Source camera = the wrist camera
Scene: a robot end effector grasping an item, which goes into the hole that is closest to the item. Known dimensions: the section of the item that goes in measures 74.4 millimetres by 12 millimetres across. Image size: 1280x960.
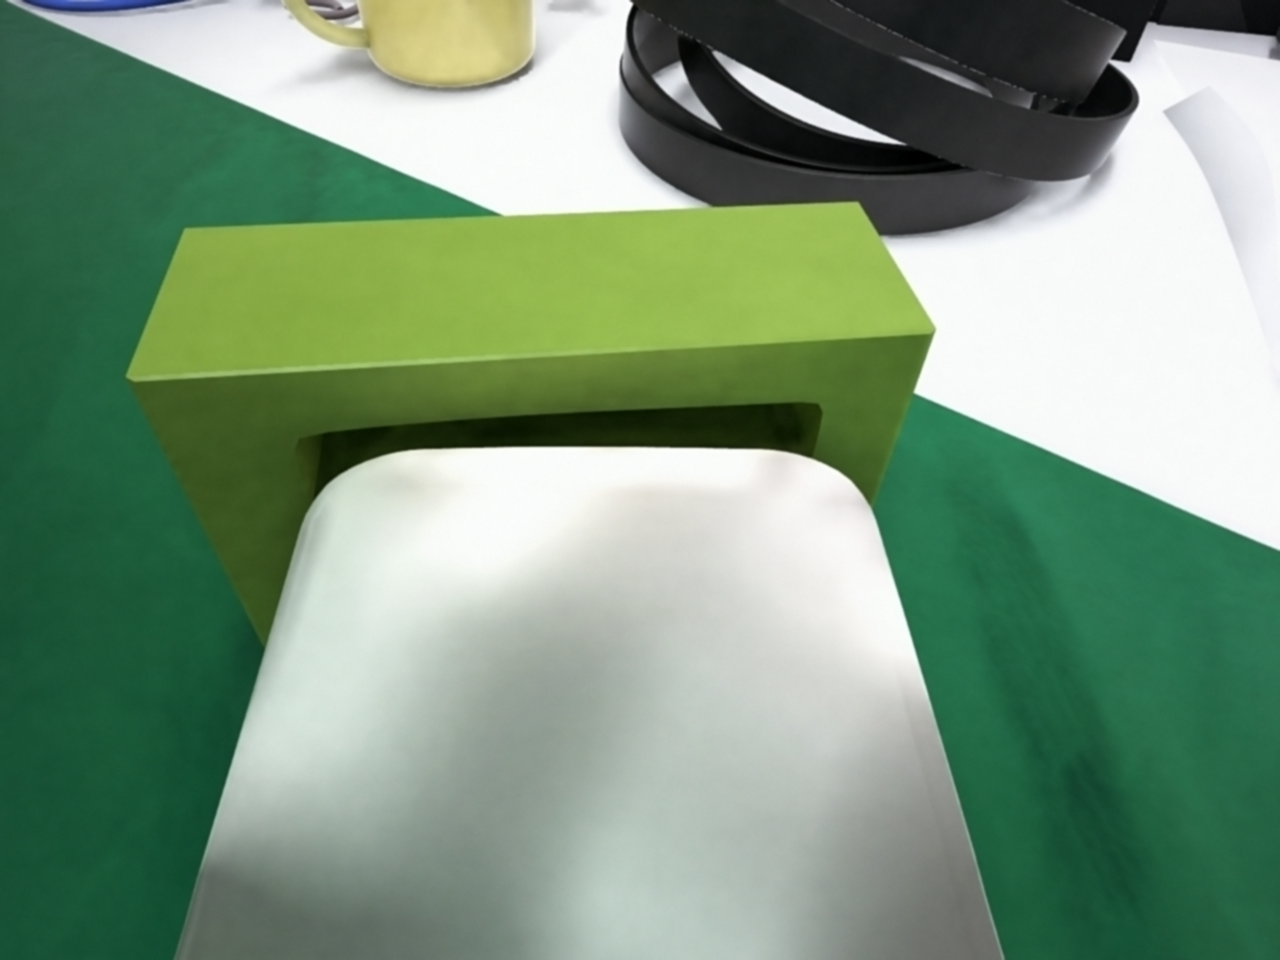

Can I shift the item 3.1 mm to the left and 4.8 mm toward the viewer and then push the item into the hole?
No. That move goes the wrong way. Tilt the item's tail end 6° to the right, pivoting on its leading end. Move the item 3.1 mm to the left and 4.8 mm away from the viewer. Then slide it straight in.
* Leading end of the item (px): [592, 469]
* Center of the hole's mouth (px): [569, 452]
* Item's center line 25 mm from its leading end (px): [594, 616]
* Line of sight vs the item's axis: 46°
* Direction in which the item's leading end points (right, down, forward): [-0.05, -0.73, 0.69]
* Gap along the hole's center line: 8.7 mm
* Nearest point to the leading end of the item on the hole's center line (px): [574, 494]
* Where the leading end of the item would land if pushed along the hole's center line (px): [586, 427]
